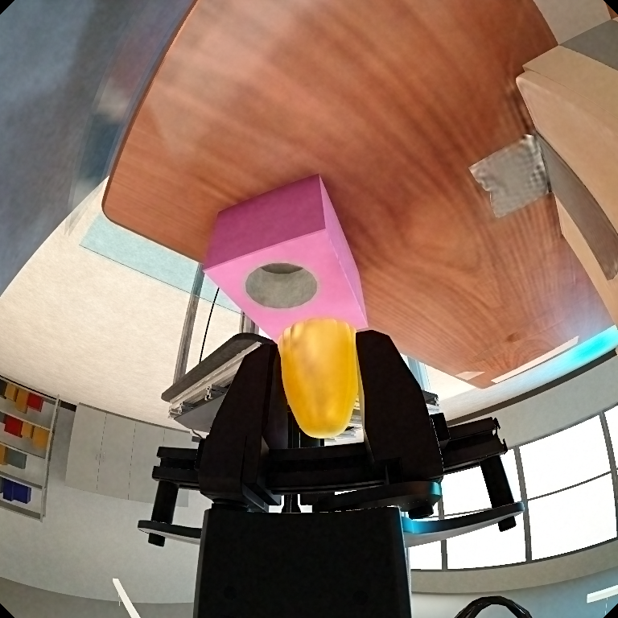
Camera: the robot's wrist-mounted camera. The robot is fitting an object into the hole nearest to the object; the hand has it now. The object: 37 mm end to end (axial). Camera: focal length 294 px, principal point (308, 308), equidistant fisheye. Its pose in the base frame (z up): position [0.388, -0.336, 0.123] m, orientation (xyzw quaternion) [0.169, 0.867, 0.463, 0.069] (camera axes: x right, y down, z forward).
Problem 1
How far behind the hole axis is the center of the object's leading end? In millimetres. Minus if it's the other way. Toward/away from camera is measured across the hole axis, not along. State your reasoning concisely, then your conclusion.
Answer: Leading end at (317, 341), hole at (280, 288)
Gap along the axis ≈ 28.5 mm
Pushed straight in, it lands at (314, 282)
Its miss has a component of 4.6 px toward the viewer
Scale that way ≈ 1.43 px/mm
Offset = 4.6 / 1.43 = 3.2 mm
So: -3.2

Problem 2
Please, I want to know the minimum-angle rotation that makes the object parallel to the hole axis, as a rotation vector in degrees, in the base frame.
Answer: [-4, 2, 0]

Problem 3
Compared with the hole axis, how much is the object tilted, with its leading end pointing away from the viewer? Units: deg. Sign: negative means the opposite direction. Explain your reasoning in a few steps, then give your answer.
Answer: Leading end at (317, 341)
30 mm back along its center line: (323, 416)
If it were straight, that would be at (322, 418)
The difference has a component of 1.8 px toward the viewer
At about 0.7 px/mm, that's 1.8 / 0.7 = 2.6 mm
Its tail end leans asin(2.6 / 30) = 5° that way, so its leading end points away from the viewer
So: +5

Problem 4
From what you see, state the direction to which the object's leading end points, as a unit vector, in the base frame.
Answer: [0.04, 0.08, -1.00]
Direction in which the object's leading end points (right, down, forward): [-0.04, -0.77, 0.63]
